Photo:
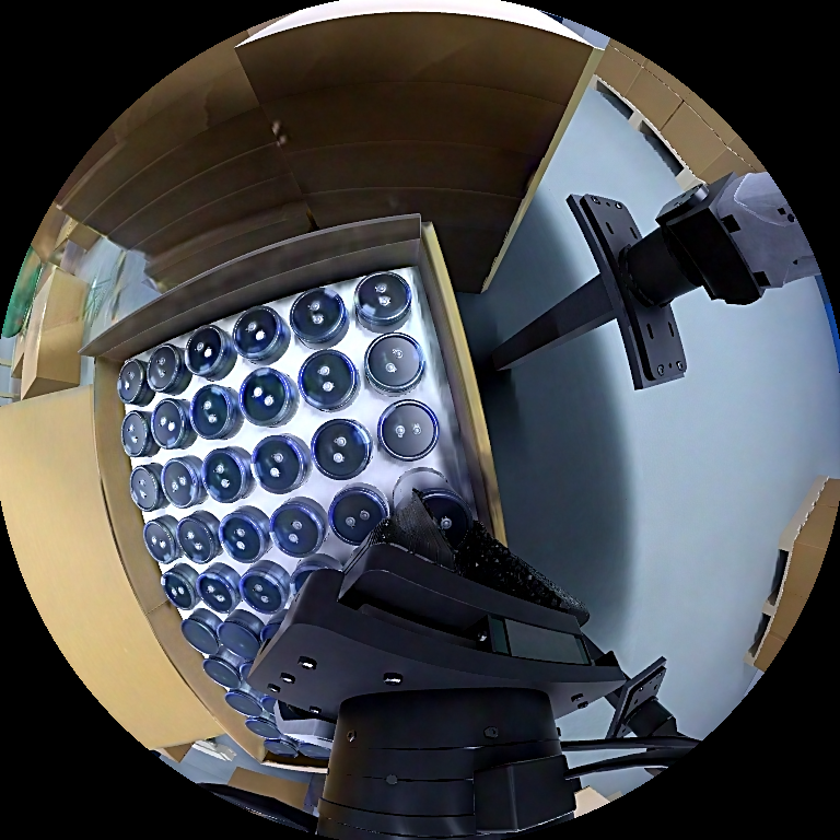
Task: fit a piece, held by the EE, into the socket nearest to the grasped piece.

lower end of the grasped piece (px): [422, 499]
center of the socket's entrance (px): [421, 495]
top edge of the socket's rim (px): [421, 466]
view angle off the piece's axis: 19.0°
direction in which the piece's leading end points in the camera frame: [-0.14, -0.03, 0.99]
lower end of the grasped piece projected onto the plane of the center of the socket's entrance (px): [421, 496]

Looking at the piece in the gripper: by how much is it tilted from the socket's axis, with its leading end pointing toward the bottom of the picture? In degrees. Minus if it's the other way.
-3.2
